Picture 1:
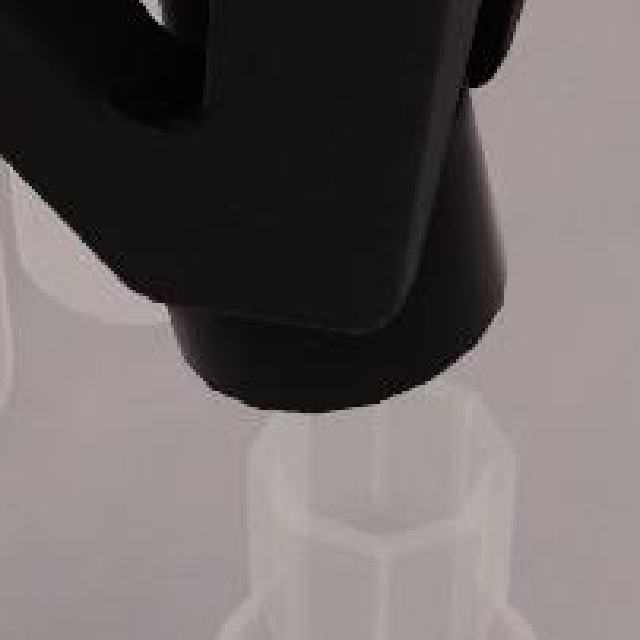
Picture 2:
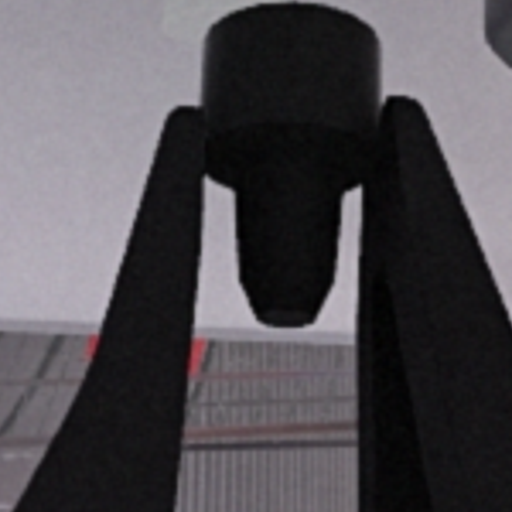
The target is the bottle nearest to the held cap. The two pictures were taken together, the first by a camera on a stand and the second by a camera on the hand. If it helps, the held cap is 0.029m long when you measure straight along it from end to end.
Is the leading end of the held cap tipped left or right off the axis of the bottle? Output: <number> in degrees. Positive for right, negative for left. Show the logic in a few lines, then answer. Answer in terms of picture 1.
Leading end at (340, 295)
10 mm back along its center line: (303, 152)
If it were straight, that would be at (340, 157)
The difference has a component of 37.4 px left
At about 19.26 px/mm, that's 37.4 / 19.26 = 1.9 mm
Its tail end leans asin(1.9 / 10) = 11° that way, so its leading end points right
So: 11
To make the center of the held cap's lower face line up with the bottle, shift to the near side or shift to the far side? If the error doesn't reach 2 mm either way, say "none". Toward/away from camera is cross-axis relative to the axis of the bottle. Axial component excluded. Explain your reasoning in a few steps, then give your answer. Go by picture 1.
Picture 1: leading end at (340, 295), bottle at (382, 454)
Picture 2: leading end at (291, 47), bottle at (224, 28)
Let g be the gap along the axis, d the offset away from picture 1's camera, and s the offset to the right in picture 1
s ≈ -2.3 mm
In picture 1 it looks 8.5 mm out along the axis: 0.68 g + 0.74 d + 0.01 s = 8.5
In picture 2 it looks 1.8 mm out along the axis: 0.95 g - 0.11 d + 0.3 s = 1.8
Solving: g = 3.6 mm, d = 8.2 mm
So: near side
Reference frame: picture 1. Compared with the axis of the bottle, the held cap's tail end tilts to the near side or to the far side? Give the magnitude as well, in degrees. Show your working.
If it were straight, the held cap would be seen about 46° from end-on
It's seen about 50° from end-on
Its tail end leans 50 - 46 = 4° to the far side, so its leading end points to the near side
So: far side, 4°
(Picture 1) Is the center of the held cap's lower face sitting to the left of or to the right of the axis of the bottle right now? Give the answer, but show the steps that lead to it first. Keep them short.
Leading end at (340, 295), bottle at (382, 454)
Gap along the axis ≈ 3.6 mm
Pushed straight on, it lands at (340, 343)
Its miss has a component of 43.4 px left
Scale that way ≈ 18.62 px/mm
Offset = 43.4 / 18.62 = 2.3 mm
So: left
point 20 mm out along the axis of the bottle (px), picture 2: (220, 211)
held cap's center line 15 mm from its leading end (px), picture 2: (290, 180)
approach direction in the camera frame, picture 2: [0.02, -0.96, 0.27]
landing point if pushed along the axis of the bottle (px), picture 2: (291, 14)
